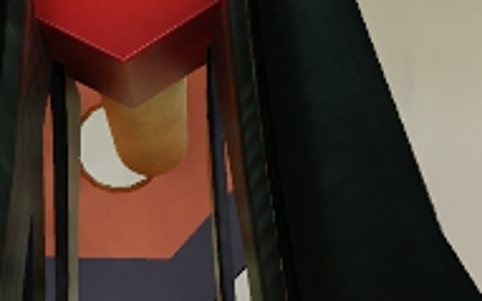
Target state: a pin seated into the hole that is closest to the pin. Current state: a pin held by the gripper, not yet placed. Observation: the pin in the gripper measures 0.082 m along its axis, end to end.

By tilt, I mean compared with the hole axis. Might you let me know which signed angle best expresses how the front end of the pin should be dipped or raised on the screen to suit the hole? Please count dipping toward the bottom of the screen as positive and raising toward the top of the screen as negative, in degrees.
-11°

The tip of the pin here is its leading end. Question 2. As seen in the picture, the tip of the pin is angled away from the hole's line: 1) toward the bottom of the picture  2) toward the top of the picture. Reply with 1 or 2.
1

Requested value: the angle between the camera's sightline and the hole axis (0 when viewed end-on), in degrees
2°

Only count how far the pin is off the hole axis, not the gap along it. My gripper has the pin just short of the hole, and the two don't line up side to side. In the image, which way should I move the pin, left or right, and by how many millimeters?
Left, 4 mm

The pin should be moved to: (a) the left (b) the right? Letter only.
a

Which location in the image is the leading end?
(151, 142)

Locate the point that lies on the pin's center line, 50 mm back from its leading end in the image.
(135, 42)

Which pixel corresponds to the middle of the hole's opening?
(118, 146)

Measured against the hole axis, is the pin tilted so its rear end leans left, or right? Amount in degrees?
Left, 2°

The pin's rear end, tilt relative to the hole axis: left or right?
Left

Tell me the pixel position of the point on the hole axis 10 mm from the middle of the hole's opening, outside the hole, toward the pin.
(116, 149)

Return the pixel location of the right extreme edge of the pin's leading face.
(187, 142)

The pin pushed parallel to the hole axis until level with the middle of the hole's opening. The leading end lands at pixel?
(151, 141)
